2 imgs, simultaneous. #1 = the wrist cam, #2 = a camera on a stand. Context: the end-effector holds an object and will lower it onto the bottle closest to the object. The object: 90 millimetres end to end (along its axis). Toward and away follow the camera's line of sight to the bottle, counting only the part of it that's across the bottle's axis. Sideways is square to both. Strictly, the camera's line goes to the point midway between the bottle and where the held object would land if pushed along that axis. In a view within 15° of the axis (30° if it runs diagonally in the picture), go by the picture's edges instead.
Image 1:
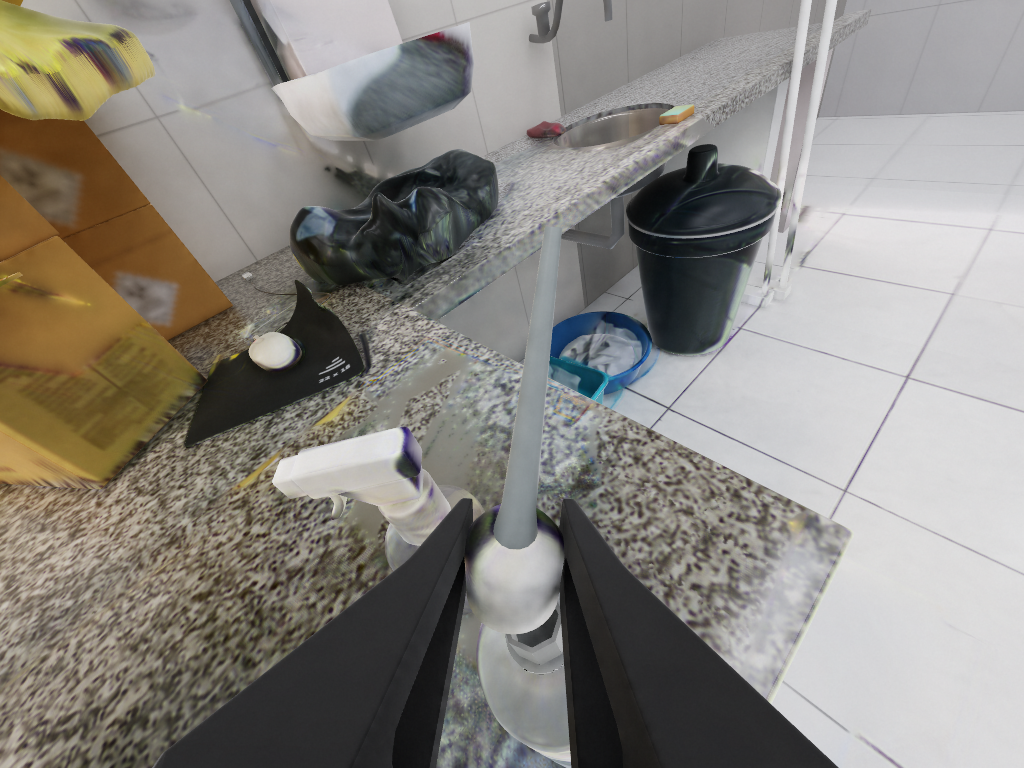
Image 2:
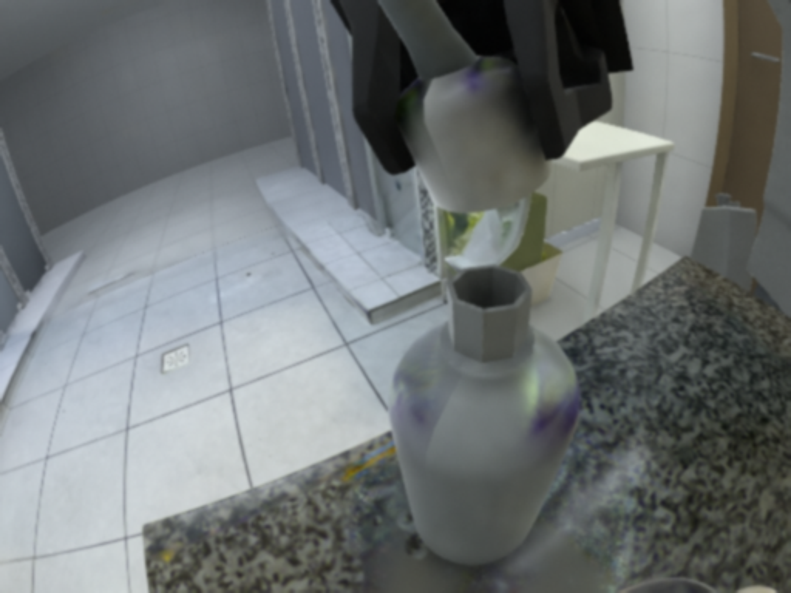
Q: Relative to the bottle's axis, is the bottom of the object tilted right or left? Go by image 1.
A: Left

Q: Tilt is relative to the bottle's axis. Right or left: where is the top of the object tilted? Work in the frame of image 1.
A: right

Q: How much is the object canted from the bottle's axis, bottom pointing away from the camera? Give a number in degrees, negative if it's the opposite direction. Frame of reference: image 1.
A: -2

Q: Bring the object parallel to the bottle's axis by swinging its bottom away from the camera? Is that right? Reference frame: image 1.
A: Yes

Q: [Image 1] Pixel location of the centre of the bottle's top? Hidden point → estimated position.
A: x=531, y=615

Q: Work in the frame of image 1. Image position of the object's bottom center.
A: x=512, y=585

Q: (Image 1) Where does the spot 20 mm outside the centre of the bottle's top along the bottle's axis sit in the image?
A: x=518, y=592

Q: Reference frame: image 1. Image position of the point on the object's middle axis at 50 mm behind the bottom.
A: x=520, y=445

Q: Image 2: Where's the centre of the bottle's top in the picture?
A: x=489, y=286

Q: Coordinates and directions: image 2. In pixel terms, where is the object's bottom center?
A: x=489, y=176

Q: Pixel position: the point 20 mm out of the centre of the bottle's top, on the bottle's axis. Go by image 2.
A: x=489, y=204

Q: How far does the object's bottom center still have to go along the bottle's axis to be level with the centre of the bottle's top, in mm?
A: 26.0 mm

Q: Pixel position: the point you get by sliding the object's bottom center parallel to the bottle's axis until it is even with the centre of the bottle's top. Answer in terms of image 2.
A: x=490, y=285

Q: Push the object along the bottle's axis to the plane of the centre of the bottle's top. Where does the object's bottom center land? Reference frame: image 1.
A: x=530, y=617
